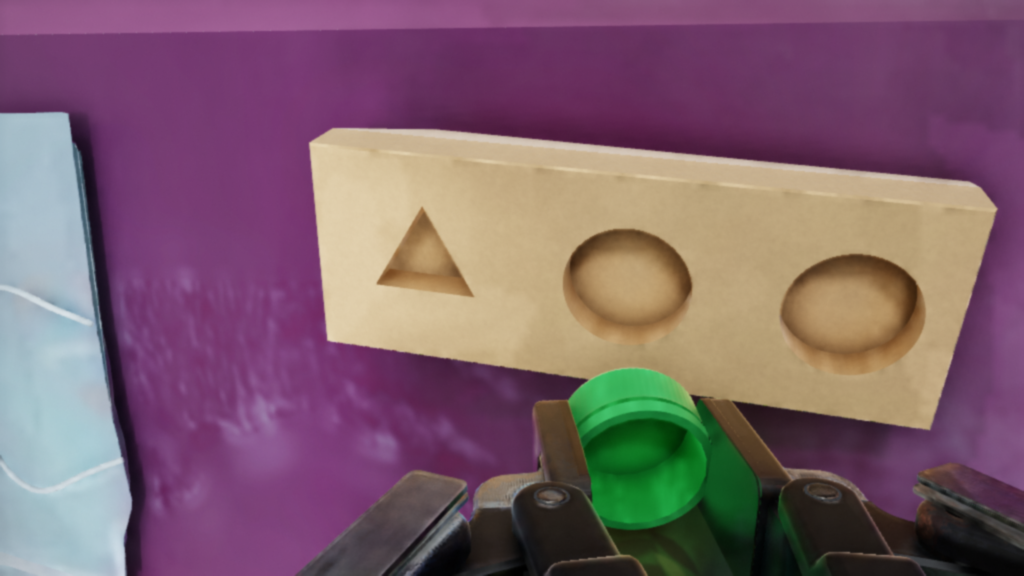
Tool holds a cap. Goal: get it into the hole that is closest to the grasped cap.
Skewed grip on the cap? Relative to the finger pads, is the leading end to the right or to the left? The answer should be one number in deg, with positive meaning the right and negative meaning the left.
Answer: 0
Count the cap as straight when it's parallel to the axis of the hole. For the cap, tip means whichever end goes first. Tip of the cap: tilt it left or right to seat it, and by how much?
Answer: Right by 17°
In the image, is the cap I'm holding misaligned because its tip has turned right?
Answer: No
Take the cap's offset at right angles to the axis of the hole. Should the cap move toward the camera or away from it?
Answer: toward
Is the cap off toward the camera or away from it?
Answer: away
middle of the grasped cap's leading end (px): (625, 421)
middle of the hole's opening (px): (626, 288)
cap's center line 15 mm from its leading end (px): (638, 467)
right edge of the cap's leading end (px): (690, 426)
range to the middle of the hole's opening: 19.9 cm
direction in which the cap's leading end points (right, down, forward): [-0.05, -0.47, 0.88]
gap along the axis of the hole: 33.2 mm
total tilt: 17 degrees
